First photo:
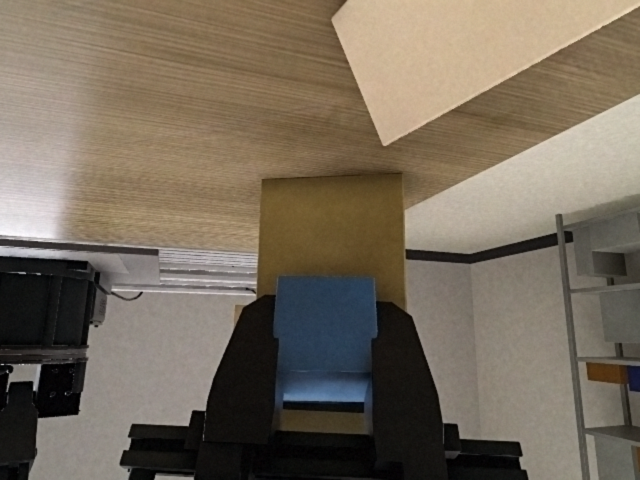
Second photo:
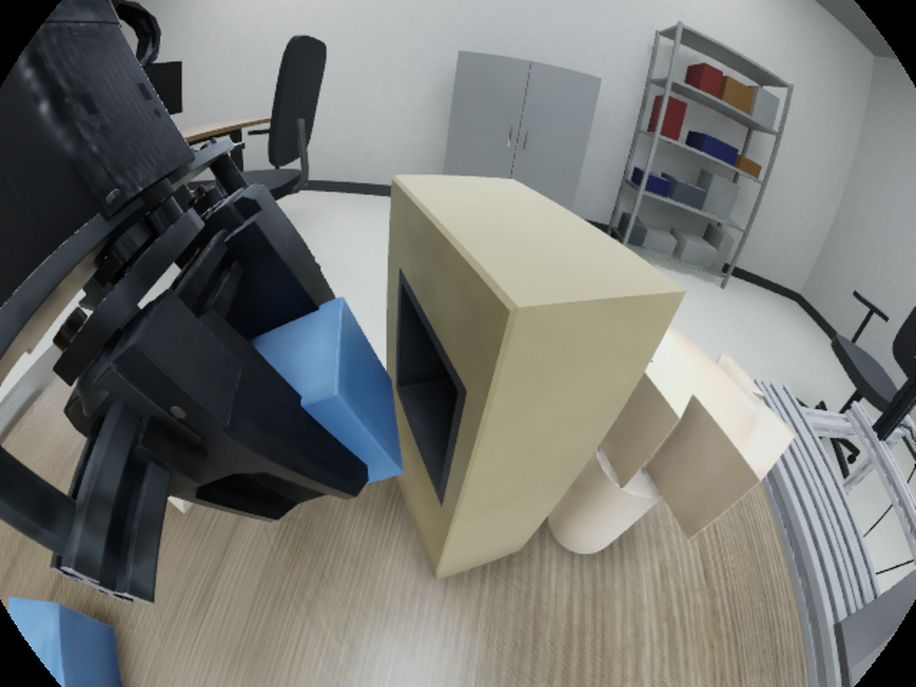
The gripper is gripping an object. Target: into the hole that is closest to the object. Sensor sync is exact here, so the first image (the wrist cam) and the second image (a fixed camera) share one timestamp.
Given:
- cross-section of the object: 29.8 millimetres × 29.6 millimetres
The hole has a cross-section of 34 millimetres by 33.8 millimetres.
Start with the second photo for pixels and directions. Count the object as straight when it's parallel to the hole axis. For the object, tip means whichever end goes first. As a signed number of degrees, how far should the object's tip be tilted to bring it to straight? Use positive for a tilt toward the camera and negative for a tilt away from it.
-23°

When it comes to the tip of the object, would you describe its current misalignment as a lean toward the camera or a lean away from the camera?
Toward

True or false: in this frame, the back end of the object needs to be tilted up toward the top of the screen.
True

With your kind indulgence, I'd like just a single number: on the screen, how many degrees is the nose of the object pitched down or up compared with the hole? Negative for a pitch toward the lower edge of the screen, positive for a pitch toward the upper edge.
+9°

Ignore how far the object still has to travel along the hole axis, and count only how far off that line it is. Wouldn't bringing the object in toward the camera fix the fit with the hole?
Yes

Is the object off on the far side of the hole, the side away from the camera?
Yes

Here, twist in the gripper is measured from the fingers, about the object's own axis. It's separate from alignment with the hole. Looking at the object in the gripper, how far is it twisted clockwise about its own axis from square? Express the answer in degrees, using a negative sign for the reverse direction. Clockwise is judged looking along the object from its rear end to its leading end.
-1

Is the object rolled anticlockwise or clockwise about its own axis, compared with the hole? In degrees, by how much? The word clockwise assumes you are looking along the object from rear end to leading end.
anticlockwise, 2°

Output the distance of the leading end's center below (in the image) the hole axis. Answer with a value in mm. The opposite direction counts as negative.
-2.8

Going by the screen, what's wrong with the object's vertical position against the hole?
It's high
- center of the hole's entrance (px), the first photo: [318, 354]
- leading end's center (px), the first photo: [324, 357]
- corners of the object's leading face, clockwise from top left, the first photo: [284, 316], [366, 318], [369, 402], [278, 400]
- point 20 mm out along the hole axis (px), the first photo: [308, 357]
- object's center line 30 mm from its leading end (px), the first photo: [325, 321]
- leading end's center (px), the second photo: [371, 384]
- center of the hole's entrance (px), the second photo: [419, 389]
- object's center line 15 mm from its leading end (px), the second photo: [313, 404]
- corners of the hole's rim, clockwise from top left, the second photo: [401, 282], [458, 390], [438, 493], [398, 388]
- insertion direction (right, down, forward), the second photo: [0.92, -0.14, 0.36]
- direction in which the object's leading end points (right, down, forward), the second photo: [0.94, -0.33, -0.02]
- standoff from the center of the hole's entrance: 9.7 mm
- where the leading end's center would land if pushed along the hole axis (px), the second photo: [414, 377]
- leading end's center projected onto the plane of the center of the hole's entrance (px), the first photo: [328, 355]
